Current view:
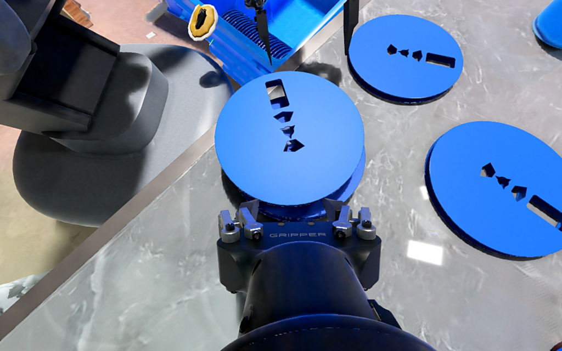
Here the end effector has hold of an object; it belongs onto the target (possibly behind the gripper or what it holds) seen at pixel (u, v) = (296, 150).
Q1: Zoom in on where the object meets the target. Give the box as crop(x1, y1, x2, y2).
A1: crop(150, 0, 460, 310)
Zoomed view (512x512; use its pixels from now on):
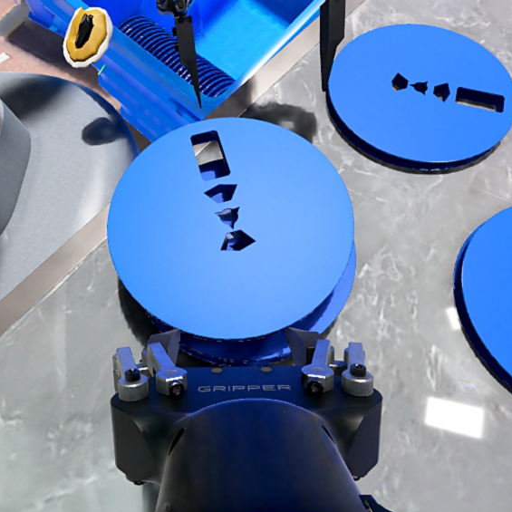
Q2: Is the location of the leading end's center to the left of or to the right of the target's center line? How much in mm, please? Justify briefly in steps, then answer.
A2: Leading end at [229, 224], target at [242, 248]
Gap along the axis ≈ 19.8 mm
Pushed straight on, it lands at [229, 236]
Its miss has a component of 14.0 px left
Scale that way ≈ 1.24 px/mm
Offset = 14.0 / 1.24 = 11.3 mm
=> left, 11.3 mm
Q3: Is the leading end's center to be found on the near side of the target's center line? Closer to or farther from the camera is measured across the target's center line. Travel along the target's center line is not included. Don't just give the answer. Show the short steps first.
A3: Leading end at [229, 224], target at [242, 248]
Gap along the axis ≈ 19.8 mm
Pushed straight on, it lands at [229, 236]
Its miss has a component of 11.3 px to the far side
Scale that way ≈ 1.12 px/mm
Offset = 11.3 / 1.12 = 10.1 mm
=> no
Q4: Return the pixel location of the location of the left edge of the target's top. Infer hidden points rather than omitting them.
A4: [132, 244]
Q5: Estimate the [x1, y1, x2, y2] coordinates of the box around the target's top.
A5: [132, 156, 356, 360]
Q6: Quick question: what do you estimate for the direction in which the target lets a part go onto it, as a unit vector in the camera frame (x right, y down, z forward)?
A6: [0.04, 0.32, 0.95]
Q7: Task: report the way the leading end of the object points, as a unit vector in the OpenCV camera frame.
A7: [0.04, 0.29, 0.95]
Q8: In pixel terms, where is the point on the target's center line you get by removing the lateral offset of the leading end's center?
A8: [243, 236]
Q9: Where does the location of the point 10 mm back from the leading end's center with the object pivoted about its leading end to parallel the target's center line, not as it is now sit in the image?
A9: [229, 217]
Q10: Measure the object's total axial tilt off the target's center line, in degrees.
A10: 1 degree
